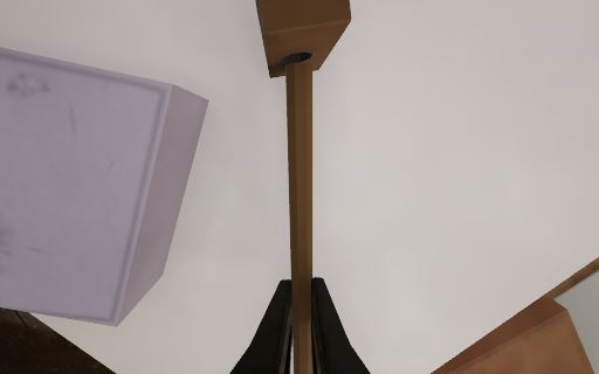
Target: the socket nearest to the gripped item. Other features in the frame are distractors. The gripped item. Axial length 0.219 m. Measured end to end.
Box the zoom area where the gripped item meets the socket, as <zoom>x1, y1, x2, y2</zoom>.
<zoom>220, 20, 340, 140</zoom>
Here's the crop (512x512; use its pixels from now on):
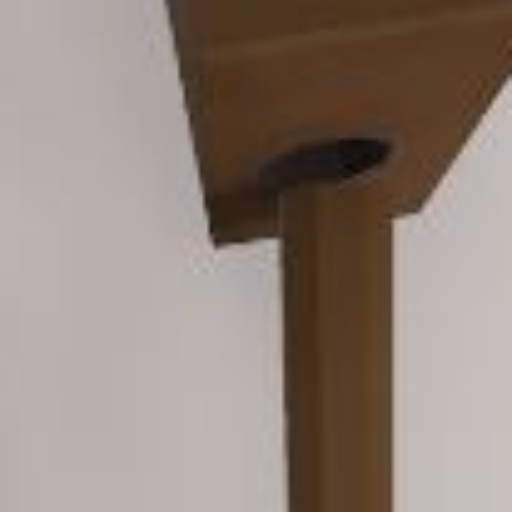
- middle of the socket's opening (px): (325, 164)
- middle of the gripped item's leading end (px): (335, 198)
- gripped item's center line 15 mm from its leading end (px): (337, 403)
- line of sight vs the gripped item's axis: 76°
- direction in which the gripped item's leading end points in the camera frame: [-0.01, -0.97, -0.24]
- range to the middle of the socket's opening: 8.3 cm
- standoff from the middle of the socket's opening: 2 mm
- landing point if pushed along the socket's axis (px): (330, 170)
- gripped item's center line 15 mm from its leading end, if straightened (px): (368, 400)
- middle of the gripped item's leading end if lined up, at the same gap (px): (330, 192)

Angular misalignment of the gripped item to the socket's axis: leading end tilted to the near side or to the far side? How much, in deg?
0°

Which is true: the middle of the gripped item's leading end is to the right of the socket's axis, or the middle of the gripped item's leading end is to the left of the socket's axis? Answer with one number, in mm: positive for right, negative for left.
0

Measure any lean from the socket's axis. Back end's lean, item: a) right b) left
b

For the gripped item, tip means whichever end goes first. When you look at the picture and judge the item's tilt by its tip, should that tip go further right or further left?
The tip should go further left.
